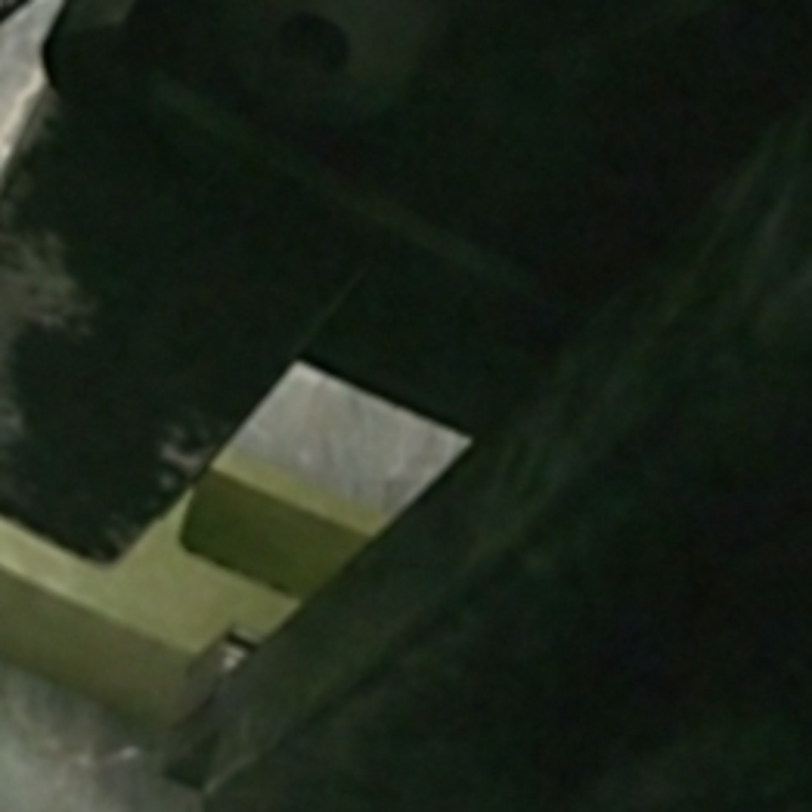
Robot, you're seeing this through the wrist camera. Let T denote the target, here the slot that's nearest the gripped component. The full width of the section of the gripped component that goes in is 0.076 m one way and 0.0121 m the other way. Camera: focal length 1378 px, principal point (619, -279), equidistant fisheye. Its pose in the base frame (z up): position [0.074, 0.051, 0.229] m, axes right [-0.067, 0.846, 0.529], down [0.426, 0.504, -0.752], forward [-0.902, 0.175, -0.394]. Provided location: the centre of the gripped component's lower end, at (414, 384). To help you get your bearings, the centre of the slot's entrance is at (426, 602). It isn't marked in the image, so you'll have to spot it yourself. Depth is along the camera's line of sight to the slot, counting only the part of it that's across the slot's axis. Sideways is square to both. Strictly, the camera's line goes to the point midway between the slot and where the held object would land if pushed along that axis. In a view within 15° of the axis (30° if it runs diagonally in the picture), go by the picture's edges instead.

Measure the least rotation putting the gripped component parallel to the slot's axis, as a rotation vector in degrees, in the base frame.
[0, -8, 0]
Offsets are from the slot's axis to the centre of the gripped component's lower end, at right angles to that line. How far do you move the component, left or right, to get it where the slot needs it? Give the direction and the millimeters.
26.7 mm right
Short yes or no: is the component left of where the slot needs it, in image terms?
Yes
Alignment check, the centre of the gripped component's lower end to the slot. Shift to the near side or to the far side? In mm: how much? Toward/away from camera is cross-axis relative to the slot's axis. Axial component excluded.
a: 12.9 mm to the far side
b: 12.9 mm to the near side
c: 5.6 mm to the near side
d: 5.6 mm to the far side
b
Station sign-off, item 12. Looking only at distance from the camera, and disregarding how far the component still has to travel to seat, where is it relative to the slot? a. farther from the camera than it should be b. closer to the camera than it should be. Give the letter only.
a
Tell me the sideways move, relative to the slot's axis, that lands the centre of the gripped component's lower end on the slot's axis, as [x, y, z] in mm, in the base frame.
[24.5, 16.7, 0.0]
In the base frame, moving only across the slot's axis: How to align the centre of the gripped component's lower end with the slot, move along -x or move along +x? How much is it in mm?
24.5 mm +x
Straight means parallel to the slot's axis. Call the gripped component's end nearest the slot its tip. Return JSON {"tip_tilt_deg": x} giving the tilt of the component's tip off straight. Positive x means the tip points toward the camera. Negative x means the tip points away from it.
{"tip_tilt_deg": -7}
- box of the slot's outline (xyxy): [173, 462, 647, 716]
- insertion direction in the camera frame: [-0.53, 0.75, 0.39]
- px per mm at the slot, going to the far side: 5.1
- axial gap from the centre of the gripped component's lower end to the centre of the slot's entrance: 21.0 mm
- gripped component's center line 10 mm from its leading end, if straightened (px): (444, 354)
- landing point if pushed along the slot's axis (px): (358, 441)
